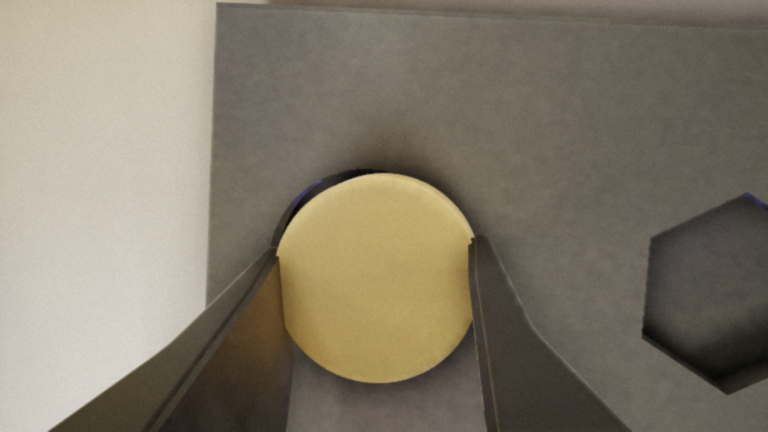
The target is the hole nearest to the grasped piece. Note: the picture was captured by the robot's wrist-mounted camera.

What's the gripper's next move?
Move the grasped piece 3.3 mm to the left. Then push it straight in.
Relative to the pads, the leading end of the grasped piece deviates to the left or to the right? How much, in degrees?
0°
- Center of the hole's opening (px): (365, 268)
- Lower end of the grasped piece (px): (384, 268)
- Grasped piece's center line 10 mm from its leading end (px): (377, 278)
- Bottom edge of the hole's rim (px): (365, 365)
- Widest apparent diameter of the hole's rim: 198 px
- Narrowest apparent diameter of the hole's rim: 193 px
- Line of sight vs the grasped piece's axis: 11°
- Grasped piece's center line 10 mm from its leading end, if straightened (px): (377, 278)
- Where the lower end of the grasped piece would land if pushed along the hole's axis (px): (384, 267)
